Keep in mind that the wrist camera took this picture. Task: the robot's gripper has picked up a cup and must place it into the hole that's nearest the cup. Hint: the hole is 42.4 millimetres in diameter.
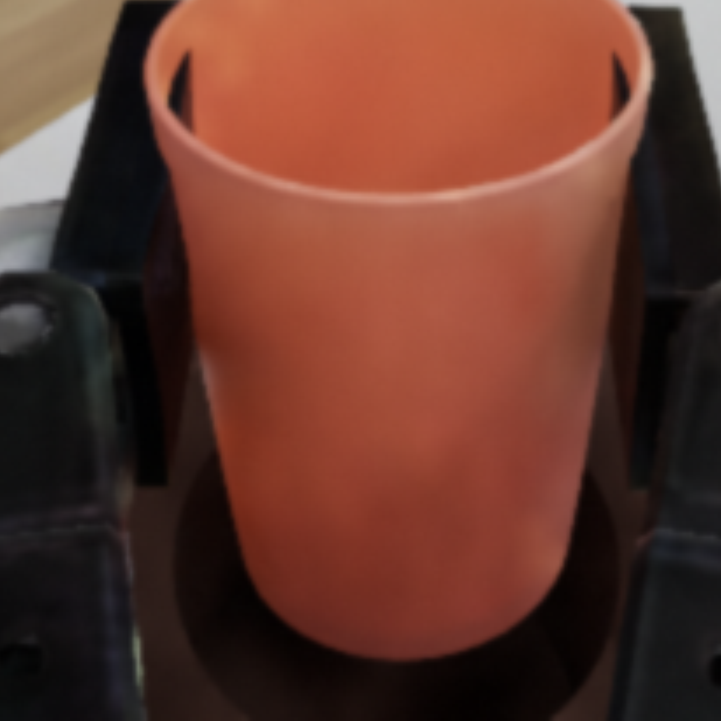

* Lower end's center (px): (406, 536)
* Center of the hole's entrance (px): (398, 550)
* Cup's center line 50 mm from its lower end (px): (399, 72)
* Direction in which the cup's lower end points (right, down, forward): [0.01, 0.90, 0.43]
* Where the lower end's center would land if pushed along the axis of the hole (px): (403, 557)
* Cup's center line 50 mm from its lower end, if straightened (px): (456, 156)
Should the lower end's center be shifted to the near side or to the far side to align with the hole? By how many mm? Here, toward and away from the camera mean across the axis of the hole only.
Far side, 0.7 mm
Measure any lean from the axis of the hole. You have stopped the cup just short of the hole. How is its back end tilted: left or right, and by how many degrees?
Left, 6°
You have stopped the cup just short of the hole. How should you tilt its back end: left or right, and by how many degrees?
Right, 6°
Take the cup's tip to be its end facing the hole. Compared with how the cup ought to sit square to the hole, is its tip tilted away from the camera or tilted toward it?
Toward it
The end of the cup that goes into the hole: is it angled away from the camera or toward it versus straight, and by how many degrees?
Toward the camera, 11°
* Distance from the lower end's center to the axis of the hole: 0.9 mm
